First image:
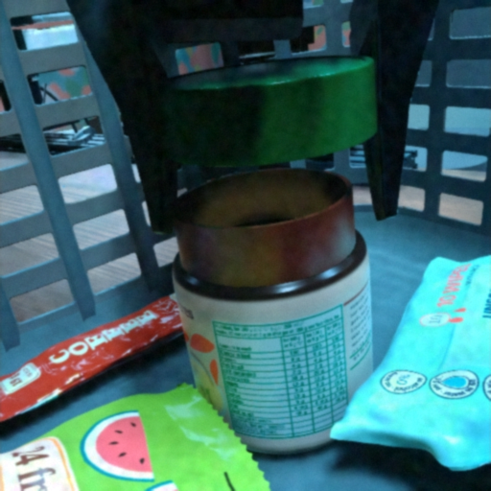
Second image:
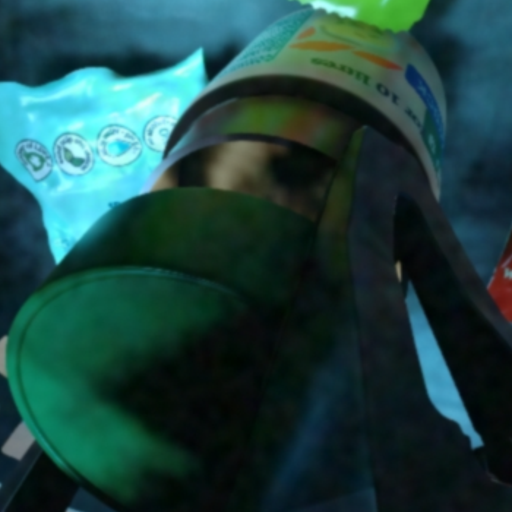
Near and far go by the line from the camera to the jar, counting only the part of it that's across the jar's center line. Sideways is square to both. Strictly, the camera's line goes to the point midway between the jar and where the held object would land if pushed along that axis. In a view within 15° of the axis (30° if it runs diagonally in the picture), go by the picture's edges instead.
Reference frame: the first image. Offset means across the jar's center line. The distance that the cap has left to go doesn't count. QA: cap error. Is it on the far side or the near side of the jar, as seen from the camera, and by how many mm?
Far side, 3 mm
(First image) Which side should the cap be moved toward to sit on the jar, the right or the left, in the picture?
left
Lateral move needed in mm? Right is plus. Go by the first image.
-5 mm
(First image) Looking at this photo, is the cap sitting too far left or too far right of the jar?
It's sitting too far right.
